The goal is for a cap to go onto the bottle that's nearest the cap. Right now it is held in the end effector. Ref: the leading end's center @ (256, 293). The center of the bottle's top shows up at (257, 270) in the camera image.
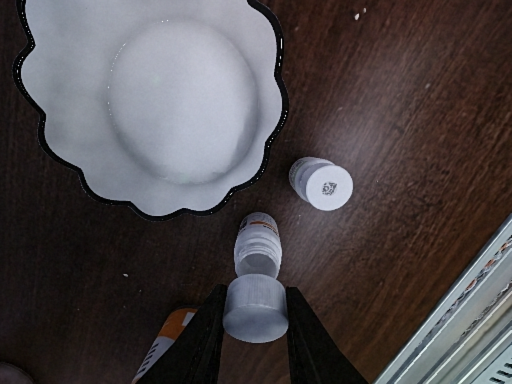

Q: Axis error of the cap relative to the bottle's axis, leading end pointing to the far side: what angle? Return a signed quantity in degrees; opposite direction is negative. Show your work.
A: If it were straight, the cap would be seen about 43° from end-on
It's seen about 56° from end-on
Its back end leans 56 - 43 = 13° to the far side, so its leading end points to the near side
=> -13

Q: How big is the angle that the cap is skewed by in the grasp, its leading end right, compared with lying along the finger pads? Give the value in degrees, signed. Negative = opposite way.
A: 1

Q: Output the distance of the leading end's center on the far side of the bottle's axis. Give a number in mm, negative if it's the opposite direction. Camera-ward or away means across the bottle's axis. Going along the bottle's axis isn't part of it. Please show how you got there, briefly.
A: Leading end at (256, 293), bottle at (257, 270)
Gap along the axis ≈ 13.8 mm
Pushed straight on, it lands at (256, 274)
Its miss has a component of 4.4 px to the far side
Scale that way ≈ 1.48 px/mm
Offset = 4.4 / 1.48 = 3.0 mm
=> 3.0

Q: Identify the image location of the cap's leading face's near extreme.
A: (257, 273)

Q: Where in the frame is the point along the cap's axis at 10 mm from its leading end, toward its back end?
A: (255, 314)

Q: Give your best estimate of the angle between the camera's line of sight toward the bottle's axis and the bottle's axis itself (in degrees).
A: 38°

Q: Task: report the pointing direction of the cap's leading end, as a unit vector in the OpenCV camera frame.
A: [0.03, -0.44, 0.90]

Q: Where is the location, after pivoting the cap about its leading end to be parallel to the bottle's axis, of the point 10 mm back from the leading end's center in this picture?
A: (255, 310)
